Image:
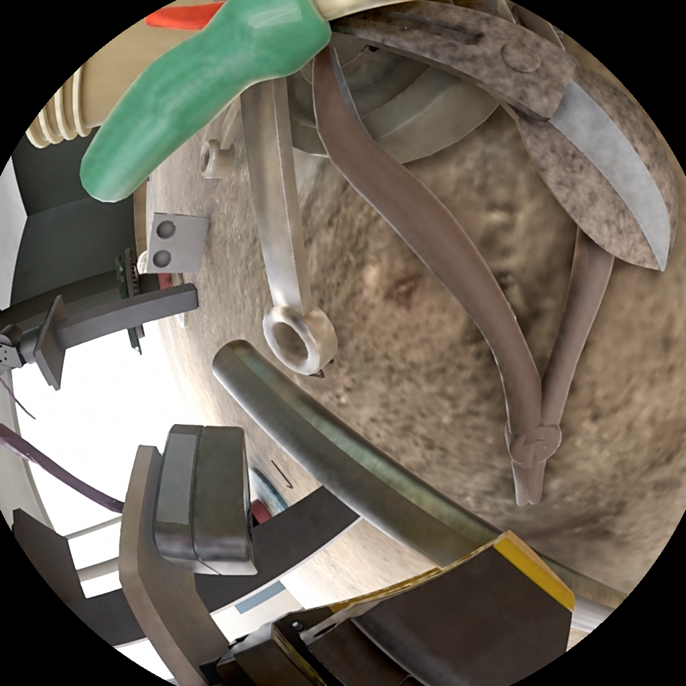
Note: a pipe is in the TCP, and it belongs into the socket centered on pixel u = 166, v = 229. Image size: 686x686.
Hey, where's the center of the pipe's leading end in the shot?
(232, 358)
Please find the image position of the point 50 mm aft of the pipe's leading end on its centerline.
(293, 417)
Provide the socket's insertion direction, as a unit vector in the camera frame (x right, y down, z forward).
[-0.66, -0.54, 0.53]
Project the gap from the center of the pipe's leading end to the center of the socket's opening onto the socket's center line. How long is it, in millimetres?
Can't tell exactly when looking along the axis: about 249 to 289 mm. A side view would settle it.
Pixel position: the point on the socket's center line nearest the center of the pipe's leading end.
(236, 333)
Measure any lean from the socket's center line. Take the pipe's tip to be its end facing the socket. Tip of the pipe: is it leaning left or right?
Left.
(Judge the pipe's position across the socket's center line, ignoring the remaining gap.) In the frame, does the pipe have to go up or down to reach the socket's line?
It has to go up in the frame.
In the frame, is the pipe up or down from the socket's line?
It's down from the line in the frame.
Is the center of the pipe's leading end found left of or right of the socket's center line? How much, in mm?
left, 7.4 mm
